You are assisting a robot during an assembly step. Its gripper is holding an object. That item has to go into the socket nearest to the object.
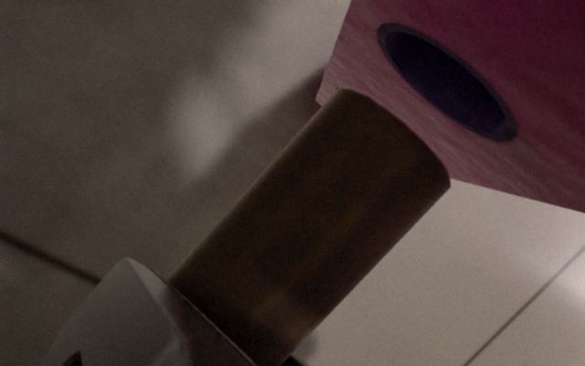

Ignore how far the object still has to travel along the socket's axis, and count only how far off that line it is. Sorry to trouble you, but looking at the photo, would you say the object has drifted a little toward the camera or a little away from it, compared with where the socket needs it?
toward
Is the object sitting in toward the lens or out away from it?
in
